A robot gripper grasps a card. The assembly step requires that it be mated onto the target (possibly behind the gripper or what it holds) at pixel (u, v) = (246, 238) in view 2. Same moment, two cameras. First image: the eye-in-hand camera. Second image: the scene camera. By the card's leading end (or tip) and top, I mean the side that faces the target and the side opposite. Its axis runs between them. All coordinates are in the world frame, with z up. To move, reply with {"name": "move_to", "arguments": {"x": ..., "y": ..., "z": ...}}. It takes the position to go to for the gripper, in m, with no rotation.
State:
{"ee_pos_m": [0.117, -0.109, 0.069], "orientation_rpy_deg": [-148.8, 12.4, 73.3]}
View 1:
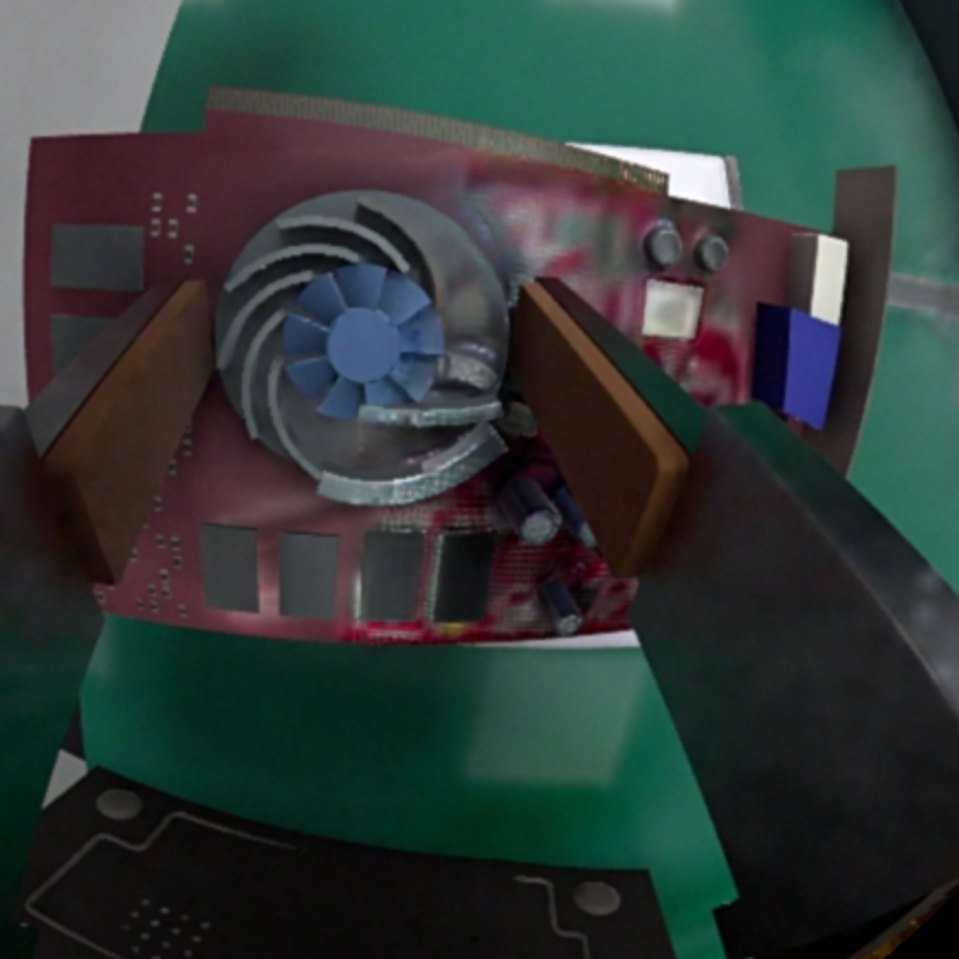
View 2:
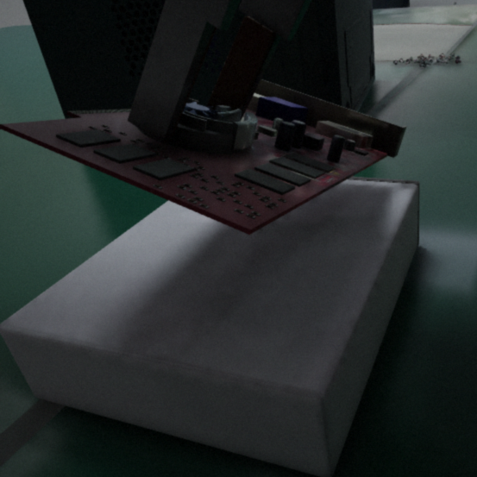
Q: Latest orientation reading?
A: [-148.8, 12.4, 73.3]
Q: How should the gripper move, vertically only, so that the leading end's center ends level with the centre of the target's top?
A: {"name": "move_to", "arguments": {"x": 0.117, "y": -0.109, "z": 0.020}}
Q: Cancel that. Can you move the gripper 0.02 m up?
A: {"name": "move_to", "arguments": {"x": 0.117, "y": -0.109, "z": 0.089}}
